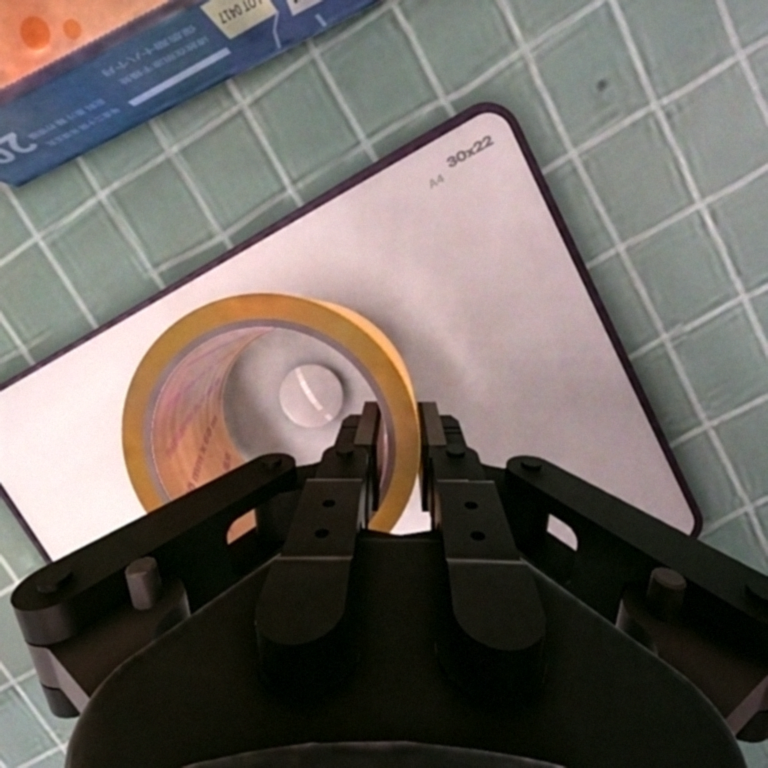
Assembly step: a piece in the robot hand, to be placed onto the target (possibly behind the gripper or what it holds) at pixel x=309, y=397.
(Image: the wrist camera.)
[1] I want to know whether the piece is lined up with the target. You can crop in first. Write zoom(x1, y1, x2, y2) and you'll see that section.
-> zoom(120, 300, 430, 610)
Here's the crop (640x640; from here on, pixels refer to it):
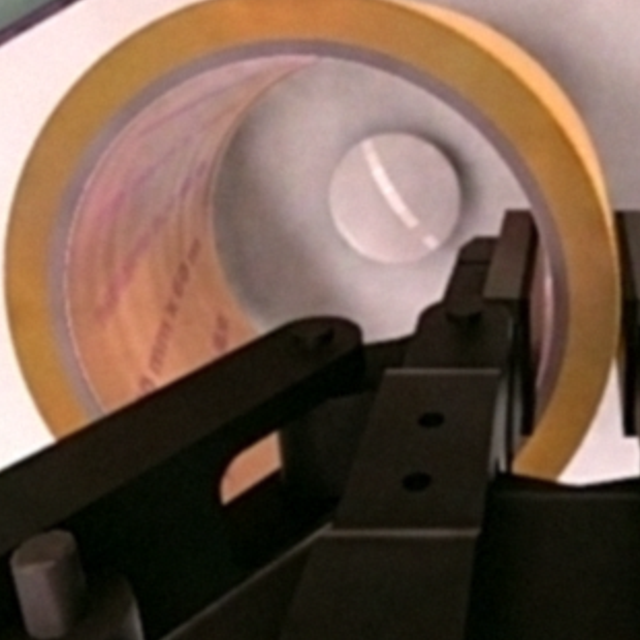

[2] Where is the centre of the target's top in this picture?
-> (390, 201)

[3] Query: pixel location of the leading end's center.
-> (385, 225)

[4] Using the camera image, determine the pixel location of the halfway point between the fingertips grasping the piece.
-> (578, 277)

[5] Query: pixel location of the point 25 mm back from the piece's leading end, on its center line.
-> (356, 254)

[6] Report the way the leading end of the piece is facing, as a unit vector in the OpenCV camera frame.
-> [0.04, -0.16, 0.99]

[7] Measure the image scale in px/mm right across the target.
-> 4.6

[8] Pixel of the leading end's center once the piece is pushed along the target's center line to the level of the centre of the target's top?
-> (387, 223)

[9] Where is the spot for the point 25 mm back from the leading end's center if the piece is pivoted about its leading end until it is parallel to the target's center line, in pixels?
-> (356, 252)

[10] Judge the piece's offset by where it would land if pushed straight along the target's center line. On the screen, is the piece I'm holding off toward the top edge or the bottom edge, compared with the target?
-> bottom

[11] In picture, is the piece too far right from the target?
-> No

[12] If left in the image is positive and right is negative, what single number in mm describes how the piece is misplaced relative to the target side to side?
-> +0.8 mm
